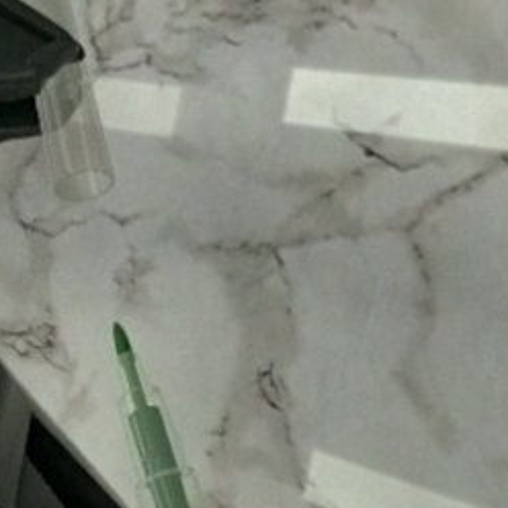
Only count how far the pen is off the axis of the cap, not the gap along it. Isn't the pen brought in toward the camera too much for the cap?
No

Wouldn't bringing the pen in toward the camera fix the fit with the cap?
Yes

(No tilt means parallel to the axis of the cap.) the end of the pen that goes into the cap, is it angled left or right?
left

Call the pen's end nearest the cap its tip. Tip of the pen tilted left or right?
Left

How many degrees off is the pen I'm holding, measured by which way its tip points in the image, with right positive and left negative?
-4°
